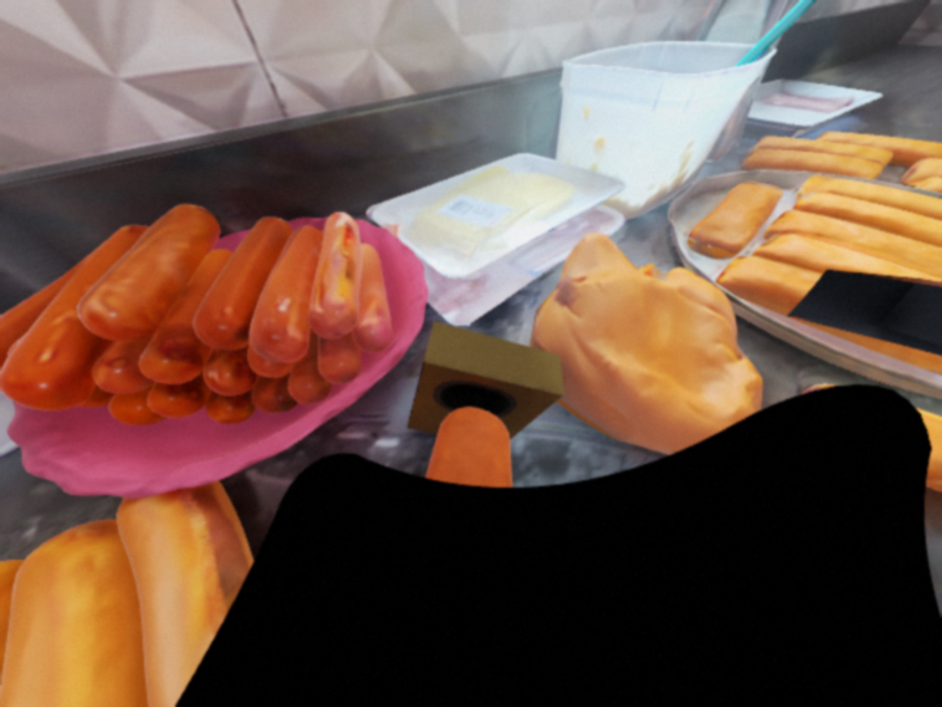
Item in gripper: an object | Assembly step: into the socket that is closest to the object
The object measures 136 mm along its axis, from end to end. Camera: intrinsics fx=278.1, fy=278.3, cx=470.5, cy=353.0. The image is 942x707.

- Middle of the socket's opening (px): (474, 401)
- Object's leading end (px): (474, 410)
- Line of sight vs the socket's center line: 62 deg
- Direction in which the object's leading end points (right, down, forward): [0.09, -0.78, 0.62]
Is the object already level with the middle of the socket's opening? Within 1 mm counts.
No
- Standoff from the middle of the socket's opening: 7.6 mm
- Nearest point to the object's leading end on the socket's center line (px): (472, 418)
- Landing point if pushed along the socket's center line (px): (476, 393)
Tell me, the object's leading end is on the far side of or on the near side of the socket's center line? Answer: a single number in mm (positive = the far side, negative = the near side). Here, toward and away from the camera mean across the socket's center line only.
-7.0
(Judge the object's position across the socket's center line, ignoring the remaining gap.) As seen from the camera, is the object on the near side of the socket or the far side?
near
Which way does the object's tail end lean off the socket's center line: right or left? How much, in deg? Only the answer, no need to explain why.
1 deg right
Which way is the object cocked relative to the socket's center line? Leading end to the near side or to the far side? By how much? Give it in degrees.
1 deg to the far side
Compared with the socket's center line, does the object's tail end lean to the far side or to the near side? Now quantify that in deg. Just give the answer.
1 deg to the near side
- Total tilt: 1 deg
